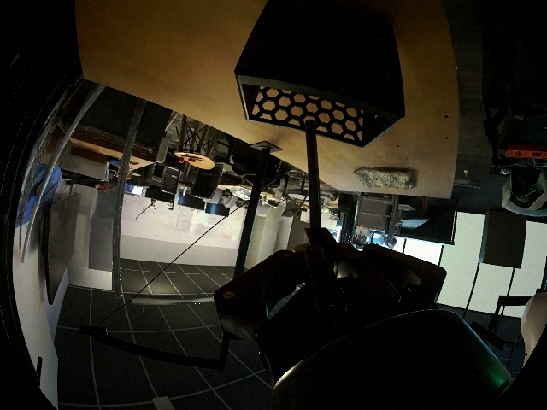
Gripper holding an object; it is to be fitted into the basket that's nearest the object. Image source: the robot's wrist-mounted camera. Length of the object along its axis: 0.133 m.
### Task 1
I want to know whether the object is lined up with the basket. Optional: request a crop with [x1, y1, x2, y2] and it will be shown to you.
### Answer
[180, 10, 440, 270]
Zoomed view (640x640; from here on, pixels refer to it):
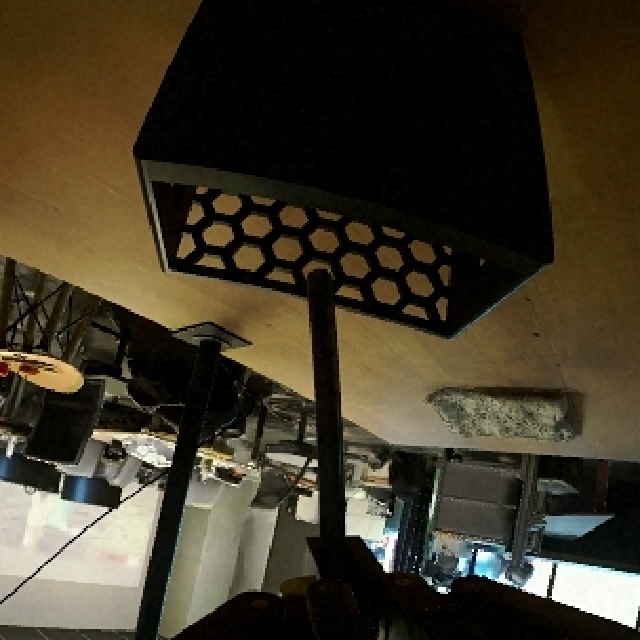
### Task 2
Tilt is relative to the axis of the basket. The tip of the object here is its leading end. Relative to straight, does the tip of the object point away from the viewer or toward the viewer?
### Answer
toward
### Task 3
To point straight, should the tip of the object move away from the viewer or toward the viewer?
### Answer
away
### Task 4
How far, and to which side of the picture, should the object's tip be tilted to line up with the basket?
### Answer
13° to the right
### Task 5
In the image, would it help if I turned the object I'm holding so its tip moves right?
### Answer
Yes
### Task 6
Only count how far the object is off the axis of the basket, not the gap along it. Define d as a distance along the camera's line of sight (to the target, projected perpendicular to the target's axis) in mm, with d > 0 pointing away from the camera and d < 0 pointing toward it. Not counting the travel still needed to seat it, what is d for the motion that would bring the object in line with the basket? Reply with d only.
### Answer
-3.3
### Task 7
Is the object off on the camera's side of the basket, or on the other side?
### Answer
the other side
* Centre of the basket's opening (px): (328, 263)
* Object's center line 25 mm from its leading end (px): (323, 336)
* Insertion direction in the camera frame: [0.21, -0.98, 0.07]
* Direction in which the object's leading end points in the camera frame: [-0.03, -1.00, 0.02]
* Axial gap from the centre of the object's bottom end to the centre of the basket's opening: 2.4 mm
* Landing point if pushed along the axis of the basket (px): (319, 266)
